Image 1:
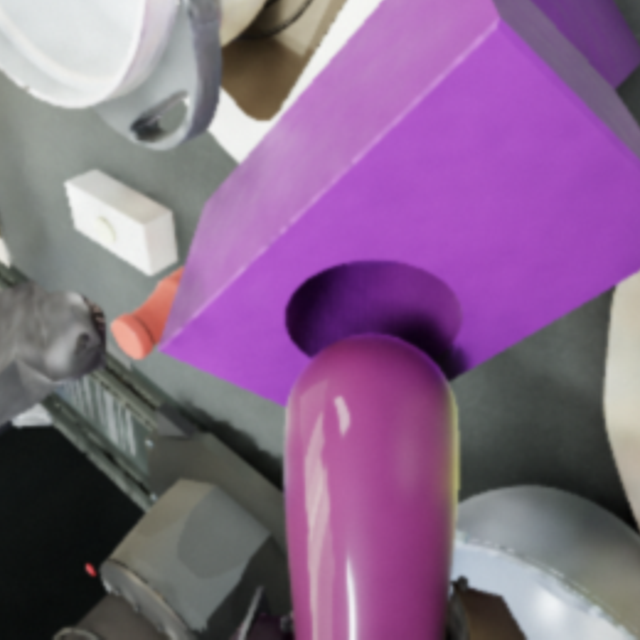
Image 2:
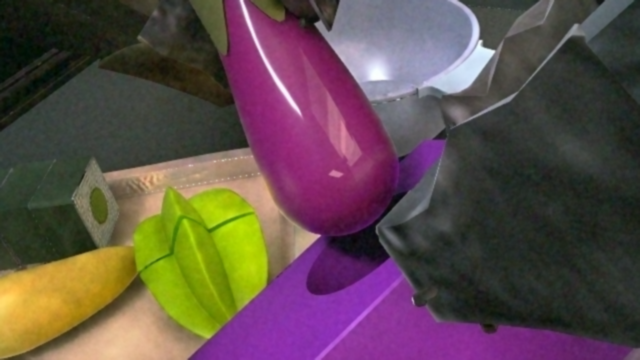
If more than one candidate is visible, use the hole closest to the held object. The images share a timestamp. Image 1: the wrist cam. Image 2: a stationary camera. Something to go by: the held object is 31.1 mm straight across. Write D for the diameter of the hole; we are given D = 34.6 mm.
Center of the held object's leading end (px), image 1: (371,337)
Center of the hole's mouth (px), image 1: (373,323)
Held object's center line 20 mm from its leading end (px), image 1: (371,445)
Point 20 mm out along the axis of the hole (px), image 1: (374,415)
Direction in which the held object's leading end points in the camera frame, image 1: [0.01, -0.89, 0.46]
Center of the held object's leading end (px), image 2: (362,228)
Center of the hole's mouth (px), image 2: (364,240)
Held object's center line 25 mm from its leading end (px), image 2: (313,133)
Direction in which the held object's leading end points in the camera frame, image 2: [0.46, 0.89, -0.03]
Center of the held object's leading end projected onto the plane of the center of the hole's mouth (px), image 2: (367,235)
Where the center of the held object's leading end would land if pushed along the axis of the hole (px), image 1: (371,329)
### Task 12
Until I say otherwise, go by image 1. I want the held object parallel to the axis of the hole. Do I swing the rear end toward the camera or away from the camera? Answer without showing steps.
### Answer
Toward
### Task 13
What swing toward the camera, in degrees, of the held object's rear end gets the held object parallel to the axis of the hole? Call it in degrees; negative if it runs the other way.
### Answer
+19.5
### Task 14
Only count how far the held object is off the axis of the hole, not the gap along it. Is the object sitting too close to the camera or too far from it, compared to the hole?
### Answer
Too far
